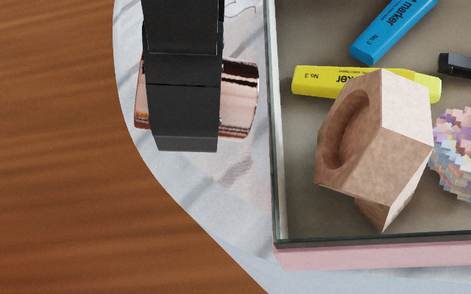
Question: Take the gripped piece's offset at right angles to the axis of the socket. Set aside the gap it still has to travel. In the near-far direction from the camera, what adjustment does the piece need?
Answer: Move it nearer the camera.
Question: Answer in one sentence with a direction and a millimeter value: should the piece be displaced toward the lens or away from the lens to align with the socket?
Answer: It should be displaced 7 mm toward the lens.
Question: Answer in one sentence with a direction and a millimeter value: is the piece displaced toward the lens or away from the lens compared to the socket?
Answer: It is displaced 7 mm away from the lens.
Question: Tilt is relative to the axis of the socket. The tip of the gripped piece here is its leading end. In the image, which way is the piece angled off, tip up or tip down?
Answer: Tip up
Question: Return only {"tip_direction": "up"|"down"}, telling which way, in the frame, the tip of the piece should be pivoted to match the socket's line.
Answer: {"tip_direction": "down"}
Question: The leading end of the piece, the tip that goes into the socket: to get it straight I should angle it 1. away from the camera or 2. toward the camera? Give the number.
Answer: 2
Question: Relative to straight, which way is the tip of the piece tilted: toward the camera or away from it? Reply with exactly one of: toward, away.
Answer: away
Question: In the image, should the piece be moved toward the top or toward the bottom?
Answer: Top
